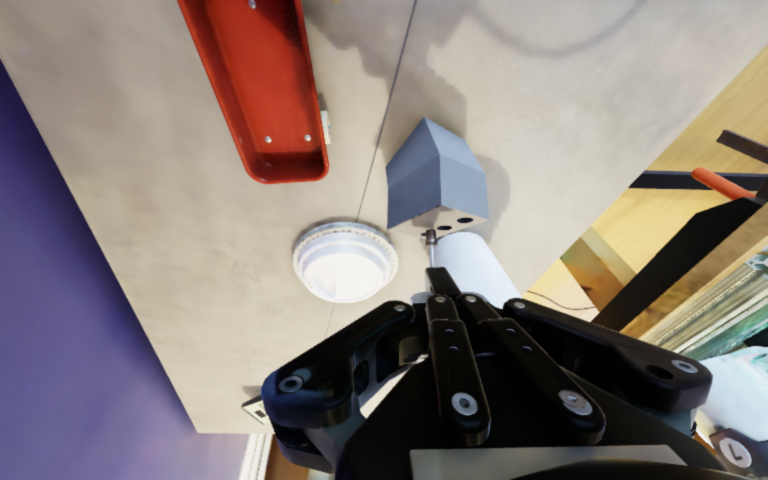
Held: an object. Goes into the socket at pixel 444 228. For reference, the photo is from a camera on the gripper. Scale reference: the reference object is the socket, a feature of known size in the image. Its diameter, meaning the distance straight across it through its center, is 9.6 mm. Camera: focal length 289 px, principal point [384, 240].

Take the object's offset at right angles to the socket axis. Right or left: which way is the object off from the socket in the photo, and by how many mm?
Left, 9 mm

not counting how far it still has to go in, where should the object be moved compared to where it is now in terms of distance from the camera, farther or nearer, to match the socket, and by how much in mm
farther, 4 mm

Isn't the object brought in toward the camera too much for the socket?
Yes
